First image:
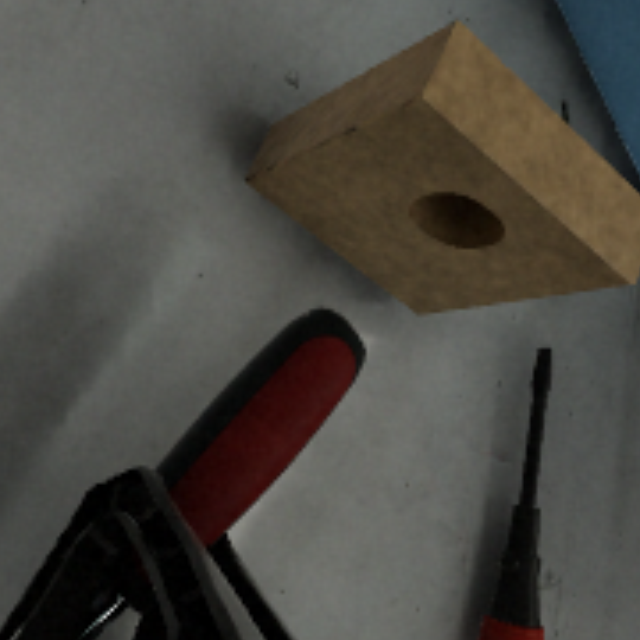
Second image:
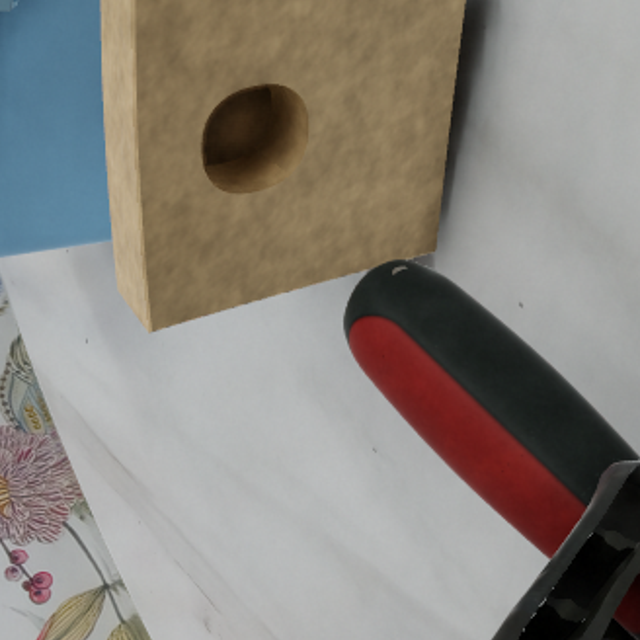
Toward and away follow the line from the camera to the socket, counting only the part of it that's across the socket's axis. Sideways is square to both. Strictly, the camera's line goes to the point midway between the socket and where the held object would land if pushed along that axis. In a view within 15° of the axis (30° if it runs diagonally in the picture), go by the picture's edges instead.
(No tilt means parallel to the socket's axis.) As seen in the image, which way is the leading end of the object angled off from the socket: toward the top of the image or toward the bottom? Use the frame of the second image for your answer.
top
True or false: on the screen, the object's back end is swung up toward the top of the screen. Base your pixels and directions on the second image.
False
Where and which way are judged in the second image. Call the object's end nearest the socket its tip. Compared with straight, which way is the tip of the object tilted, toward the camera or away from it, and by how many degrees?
Toward the camera, 15.6°
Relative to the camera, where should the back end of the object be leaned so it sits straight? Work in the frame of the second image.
Toward the camera
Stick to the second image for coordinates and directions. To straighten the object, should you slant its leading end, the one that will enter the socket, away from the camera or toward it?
away
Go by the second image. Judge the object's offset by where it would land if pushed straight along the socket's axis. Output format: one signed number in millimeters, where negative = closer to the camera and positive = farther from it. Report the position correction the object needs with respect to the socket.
-10.6
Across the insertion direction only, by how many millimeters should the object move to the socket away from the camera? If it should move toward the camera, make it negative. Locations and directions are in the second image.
-10.6 mm
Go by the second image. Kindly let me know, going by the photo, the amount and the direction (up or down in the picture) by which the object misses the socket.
Down, 7.2 mm
